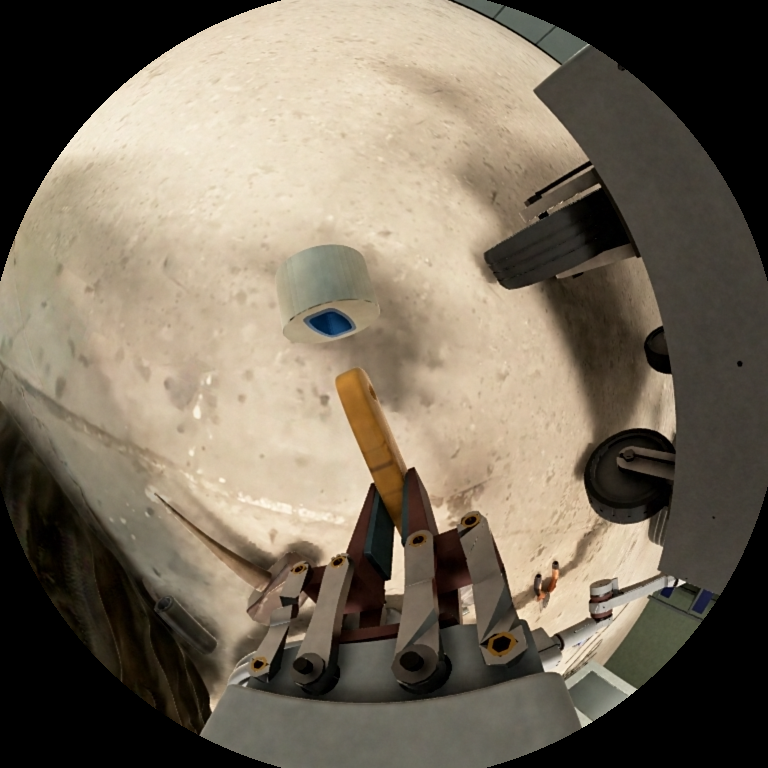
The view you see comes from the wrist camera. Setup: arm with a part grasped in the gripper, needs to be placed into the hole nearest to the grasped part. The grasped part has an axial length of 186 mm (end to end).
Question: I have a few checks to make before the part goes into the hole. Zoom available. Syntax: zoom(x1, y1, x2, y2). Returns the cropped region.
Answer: zoom(190, 240, 480, 530)
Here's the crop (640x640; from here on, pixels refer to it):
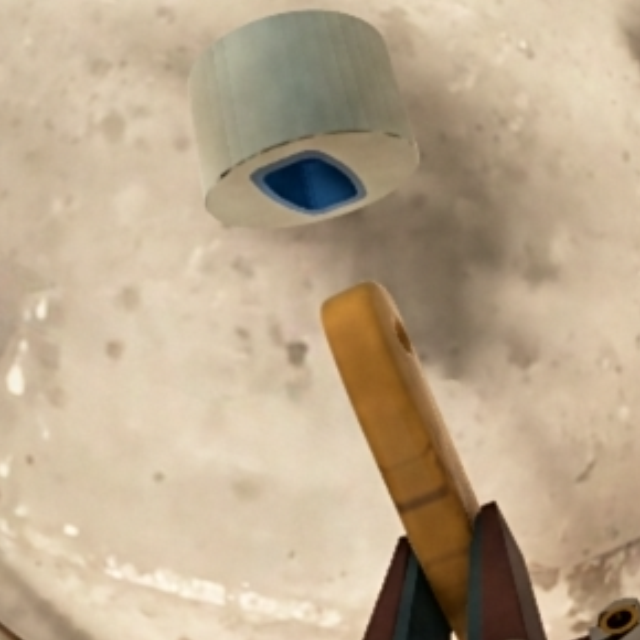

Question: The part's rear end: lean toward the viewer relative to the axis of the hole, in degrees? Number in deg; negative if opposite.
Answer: 8

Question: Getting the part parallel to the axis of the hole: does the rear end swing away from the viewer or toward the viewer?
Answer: Away

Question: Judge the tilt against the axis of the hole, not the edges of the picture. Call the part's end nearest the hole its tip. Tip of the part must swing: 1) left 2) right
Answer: 2

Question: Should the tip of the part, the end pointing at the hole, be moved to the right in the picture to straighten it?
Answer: Yes

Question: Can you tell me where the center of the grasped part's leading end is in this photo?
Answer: [352, 293]

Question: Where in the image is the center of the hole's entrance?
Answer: [313, 186]

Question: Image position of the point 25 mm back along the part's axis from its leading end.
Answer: [386, 377]

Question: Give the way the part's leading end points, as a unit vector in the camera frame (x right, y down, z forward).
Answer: [-0.38, -0.89, 0.25]

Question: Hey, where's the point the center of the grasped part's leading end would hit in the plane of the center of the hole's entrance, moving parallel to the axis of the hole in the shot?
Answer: [324, 181]
